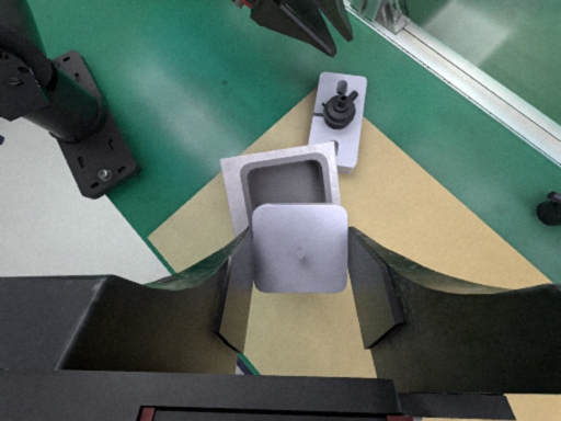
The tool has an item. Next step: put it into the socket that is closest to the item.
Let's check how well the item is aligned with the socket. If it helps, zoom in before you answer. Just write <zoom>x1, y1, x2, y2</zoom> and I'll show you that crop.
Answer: <zoom>150, 120, 380, 350</zoom>
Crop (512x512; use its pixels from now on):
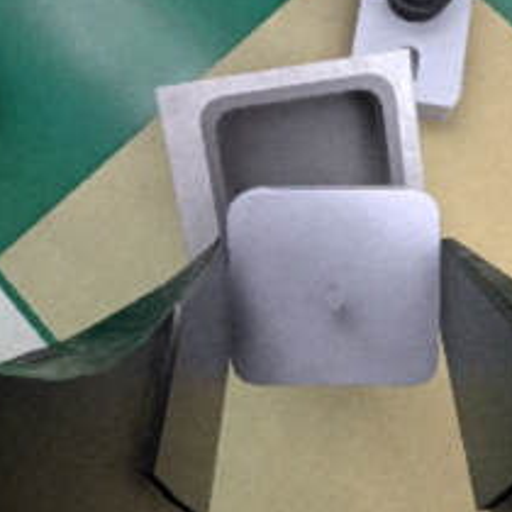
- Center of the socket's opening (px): [307, 177]
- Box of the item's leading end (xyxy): [237, 184, 423, 356]
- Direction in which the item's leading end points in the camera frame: [0.04, -0.08, 1.00]
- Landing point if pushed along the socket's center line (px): [325, 249]
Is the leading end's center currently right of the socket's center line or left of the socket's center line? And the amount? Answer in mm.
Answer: Right, 6.4 mm
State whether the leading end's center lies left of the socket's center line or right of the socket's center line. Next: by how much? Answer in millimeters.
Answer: Right, 6.4 mm
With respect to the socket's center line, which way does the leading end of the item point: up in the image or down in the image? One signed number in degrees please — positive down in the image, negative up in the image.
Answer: 6
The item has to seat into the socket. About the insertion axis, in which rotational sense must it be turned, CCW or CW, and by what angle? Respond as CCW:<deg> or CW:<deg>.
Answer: CCW:8
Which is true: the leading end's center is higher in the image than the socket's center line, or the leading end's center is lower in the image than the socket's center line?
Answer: Lower
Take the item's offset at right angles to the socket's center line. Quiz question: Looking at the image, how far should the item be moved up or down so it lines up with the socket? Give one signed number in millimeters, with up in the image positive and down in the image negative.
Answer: +25.2 mm
